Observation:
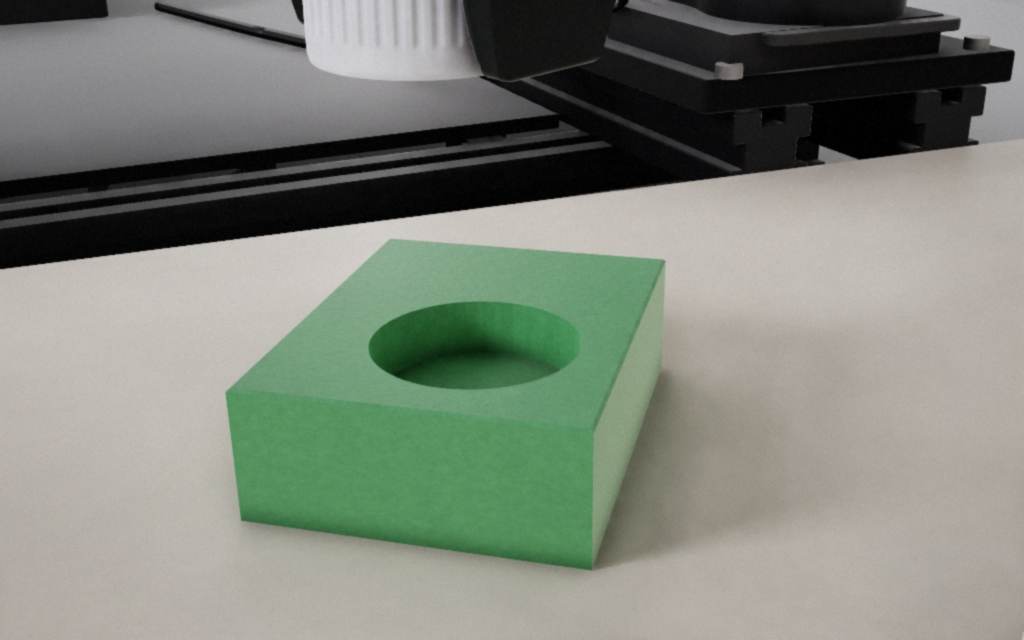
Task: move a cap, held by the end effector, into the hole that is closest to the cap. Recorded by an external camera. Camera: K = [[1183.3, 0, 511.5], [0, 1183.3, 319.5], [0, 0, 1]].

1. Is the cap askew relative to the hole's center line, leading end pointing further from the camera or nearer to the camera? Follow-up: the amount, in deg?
Further, 1.6°
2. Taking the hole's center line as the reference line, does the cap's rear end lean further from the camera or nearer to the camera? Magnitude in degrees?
Nearer, 1.6°
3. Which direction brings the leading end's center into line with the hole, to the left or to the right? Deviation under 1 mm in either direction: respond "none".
Right
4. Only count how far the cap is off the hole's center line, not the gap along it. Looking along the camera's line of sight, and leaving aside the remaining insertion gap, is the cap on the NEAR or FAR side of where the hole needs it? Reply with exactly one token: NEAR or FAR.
NEAR
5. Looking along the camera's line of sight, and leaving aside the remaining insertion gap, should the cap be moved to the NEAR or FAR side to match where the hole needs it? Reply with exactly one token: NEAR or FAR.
FAR
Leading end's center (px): (425, 53)
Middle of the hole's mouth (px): (475, 341)
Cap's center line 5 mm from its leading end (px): (424, 20)
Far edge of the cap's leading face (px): (426, 30)
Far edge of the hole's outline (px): (472, 301)
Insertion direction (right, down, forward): [0.01, 0.92, 0.39]
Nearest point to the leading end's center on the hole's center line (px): (466, 43)
